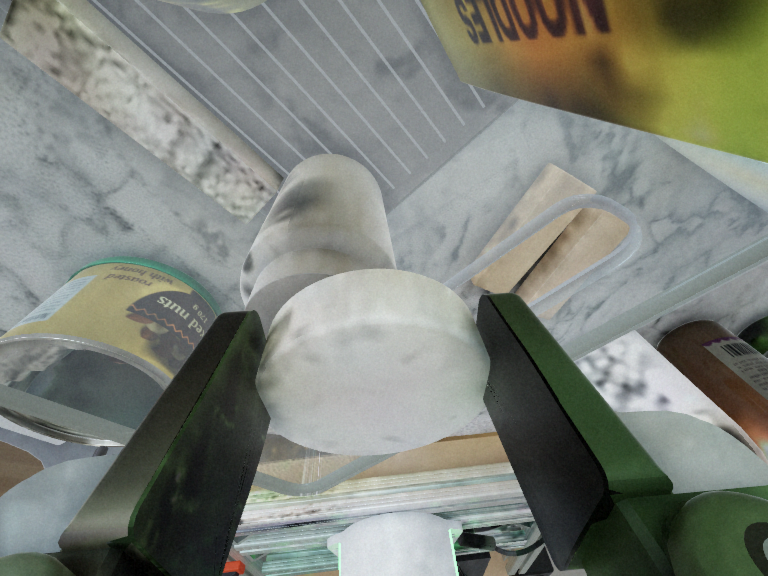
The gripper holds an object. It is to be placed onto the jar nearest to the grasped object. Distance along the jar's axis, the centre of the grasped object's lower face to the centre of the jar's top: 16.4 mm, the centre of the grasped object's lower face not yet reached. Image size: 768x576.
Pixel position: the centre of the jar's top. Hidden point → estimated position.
(317, 332)
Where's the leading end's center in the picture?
(373, 350)
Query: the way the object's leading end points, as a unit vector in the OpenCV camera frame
[-0.07, -0.62, 0.78]
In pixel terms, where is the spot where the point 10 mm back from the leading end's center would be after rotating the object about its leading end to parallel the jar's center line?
(376, 386)
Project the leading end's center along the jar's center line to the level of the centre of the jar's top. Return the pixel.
(370, 305)
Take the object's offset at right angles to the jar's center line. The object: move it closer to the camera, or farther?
Farther
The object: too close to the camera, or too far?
Too close
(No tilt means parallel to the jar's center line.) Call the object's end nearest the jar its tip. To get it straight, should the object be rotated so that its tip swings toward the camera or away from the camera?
Away from the camera
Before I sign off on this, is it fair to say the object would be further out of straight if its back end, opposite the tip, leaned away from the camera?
Yes
